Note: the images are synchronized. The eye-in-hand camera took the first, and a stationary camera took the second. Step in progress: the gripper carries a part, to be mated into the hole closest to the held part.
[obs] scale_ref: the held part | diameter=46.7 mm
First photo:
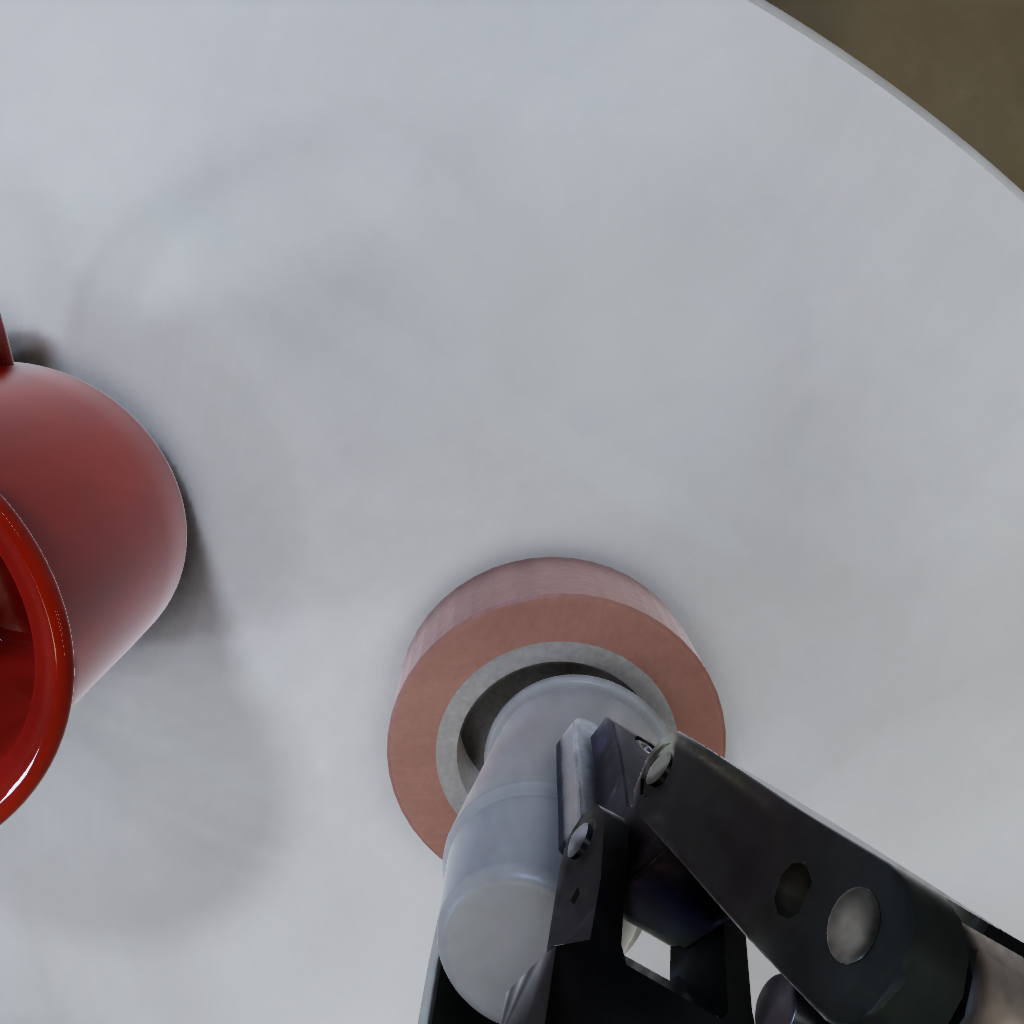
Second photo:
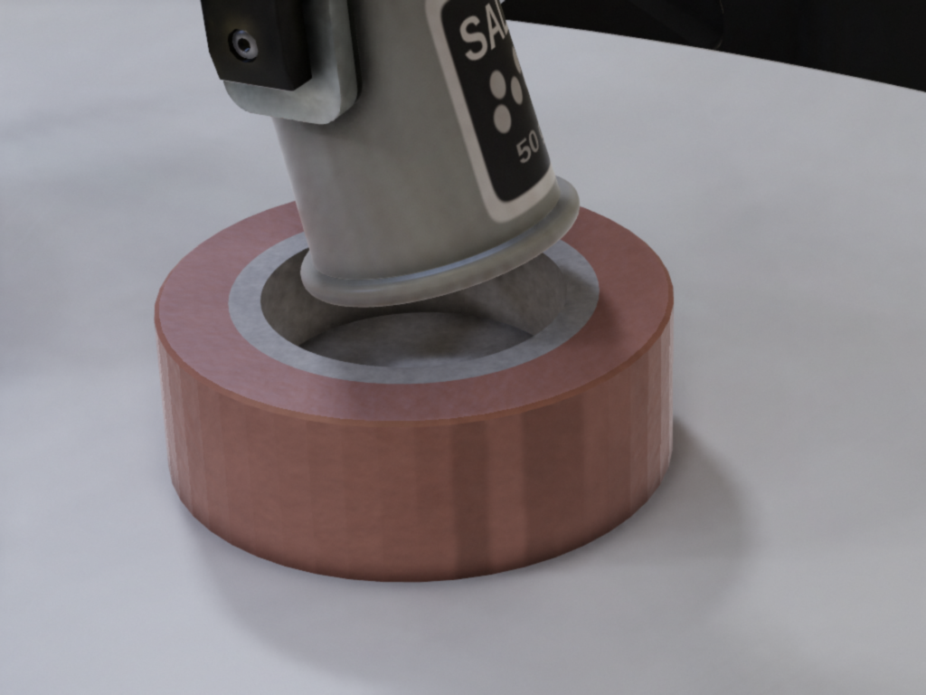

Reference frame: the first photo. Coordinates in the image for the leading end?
[581, 765]

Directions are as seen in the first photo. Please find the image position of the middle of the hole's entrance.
[557, 753]

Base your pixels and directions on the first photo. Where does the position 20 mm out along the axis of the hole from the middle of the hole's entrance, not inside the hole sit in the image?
[564, 801]

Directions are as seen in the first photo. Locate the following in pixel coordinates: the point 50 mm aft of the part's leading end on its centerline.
[543, 881]

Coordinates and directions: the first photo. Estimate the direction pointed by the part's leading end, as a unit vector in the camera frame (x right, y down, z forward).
[0.22, -0.13, 0.97]

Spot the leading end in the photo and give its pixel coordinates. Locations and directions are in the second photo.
[443, 249]

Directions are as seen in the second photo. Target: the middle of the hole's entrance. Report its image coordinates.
[413, 292]

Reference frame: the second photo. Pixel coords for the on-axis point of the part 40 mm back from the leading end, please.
[373, 17]

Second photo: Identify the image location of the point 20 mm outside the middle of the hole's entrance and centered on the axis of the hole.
[408, 180]

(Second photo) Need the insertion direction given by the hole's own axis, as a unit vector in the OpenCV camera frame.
[0.03, 0.88, 0.48]

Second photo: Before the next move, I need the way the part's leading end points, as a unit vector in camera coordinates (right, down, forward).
[0.27, 0.89, 0.35]

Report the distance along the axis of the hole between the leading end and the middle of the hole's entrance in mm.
7 mm

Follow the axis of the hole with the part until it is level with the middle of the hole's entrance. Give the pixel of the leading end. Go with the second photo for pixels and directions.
[445, 288]

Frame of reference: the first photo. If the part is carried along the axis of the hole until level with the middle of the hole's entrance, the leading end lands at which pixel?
[578, 750]

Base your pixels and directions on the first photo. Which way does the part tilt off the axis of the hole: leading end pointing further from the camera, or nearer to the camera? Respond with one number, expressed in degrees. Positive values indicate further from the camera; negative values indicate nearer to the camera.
10

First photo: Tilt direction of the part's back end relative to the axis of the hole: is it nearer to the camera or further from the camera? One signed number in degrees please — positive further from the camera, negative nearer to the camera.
-10

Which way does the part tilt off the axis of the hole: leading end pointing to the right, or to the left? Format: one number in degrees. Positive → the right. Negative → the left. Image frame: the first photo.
13

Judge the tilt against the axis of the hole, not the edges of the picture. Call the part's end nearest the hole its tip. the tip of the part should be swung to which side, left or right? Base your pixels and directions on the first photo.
left

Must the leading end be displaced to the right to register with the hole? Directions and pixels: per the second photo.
no

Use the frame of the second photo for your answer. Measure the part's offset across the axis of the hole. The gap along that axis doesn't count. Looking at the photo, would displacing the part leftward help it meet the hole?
Yes
